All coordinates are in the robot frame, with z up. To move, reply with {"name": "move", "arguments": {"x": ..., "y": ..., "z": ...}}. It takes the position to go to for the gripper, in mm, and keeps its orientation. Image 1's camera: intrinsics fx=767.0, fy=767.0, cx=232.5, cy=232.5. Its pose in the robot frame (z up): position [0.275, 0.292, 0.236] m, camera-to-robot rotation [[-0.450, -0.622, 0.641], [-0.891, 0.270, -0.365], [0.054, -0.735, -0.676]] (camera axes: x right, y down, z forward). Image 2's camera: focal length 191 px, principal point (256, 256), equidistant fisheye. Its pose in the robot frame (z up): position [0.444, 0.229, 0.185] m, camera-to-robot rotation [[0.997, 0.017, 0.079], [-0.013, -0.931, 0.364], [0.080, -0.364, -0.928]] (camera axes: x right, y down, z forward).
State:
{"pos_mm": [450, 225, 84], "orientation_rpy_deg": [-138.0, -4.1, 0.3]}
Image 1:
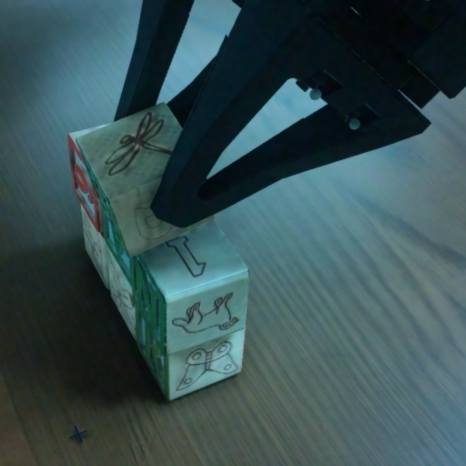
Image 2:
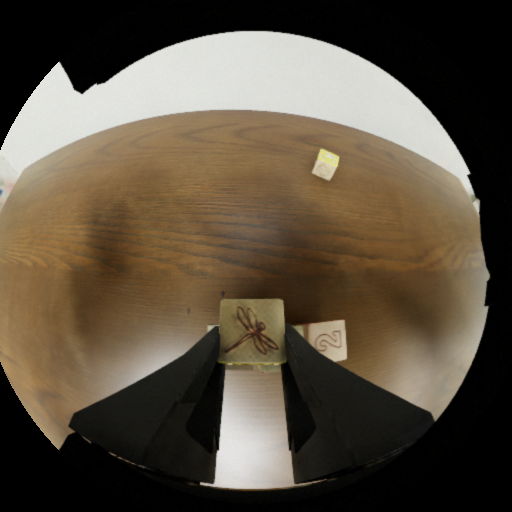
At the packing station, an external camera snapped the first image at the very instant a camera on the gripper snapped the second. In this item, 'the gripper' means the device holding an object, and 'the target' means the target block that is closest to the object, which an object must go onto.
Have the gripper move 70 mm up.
{"name": "move", "arguments": {"x": 450, "y": 225, "z": 154}}
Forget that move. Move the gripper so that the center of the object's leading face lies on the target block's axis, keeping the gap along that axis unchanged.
{"name": "move", "arguments": {"x": 436, "y": 219, "z": 84}}
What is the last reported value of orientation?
[-138.0, -4.1, 0.3]
